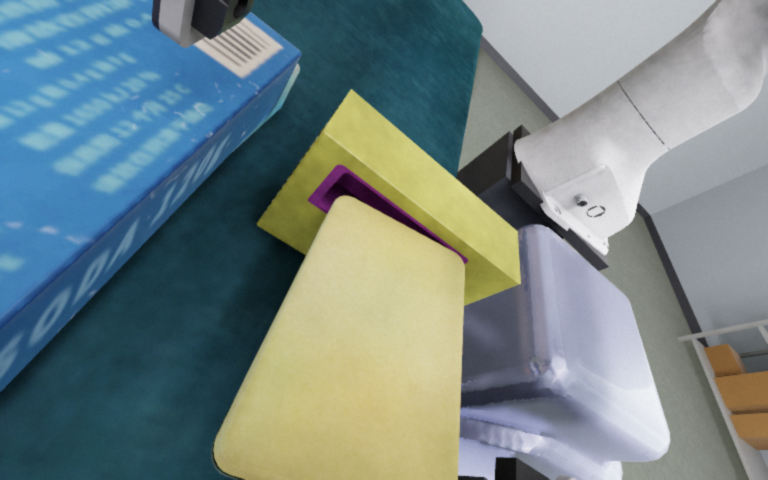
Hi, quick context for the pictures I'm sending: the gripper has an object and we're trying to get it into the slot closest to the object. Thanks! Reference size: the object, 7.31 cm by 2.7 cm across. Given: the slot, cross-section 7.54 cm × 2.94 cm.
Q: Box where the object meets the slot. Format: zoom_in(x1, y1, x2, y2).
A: zoom_in(90, 60, 510, 480)
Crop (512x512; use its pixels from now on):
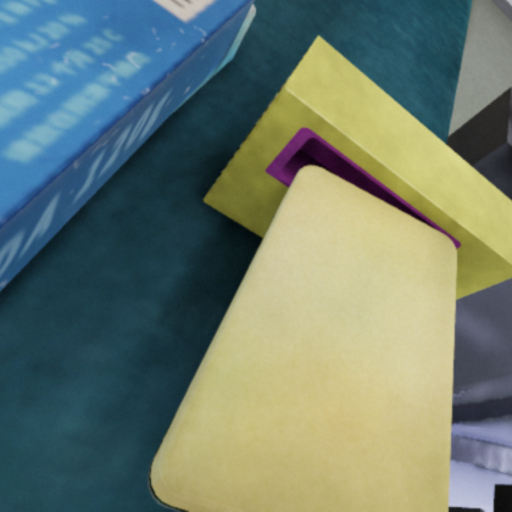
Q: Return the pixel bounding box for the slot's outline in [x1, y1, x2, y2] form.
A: [275, 135, 453, 265]
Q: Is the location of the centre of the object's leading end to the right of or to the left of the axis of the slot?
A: Right
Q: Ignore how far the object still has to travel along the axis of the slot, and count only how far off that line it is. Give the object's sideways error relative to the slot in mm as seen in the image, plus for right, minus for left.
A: +3.1 mm
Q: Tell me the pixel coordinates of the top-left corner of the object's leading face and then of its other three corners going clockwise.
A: (313, 160), (453, 236), (417, 266), (290, 201)
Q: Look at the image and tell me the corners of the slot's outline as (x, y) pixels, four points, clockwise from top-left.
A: (311, 135), (453, 241), (407, 265), (275, 175)
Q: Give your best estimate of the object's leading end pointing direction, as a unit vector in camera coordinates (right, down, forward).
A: [0.20, -0.69, 0.70]
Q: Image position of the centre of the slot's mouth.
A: (365, 208)
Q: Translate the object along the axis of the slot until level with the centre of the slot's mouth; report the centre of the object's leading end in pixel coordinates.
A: (371, 214)
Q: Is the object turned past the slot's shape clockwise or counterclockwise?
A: counterclockwise
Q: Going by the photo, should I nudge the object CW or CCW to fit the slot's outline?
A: Nudge it 10° CW.
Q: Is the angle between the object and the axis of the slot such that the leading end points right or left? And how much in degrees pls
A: Left, 1°
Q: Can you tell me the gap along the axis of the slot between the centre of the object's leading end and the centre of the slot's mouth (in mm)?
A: 2.3 mm
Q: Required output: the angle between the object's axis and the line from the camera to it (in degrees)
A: 45°
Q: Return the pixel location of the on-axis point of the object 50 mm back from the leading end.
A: (344, 319)
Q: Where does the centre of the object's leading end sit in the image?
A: (370, 218)
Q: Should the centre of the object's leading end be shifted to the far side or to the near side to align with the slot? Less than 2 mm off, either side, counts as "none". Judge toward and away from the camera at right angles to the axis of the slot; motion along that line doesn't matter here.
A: Near side
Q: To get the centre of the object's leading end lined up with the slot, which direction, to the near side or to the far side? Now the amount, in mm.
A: Near side, 2.9 mm
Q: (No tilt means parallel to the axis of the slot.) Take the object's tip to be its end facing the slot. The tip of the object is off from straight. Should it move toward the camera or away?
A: toward
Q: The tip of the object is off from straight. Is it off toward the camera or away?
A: away
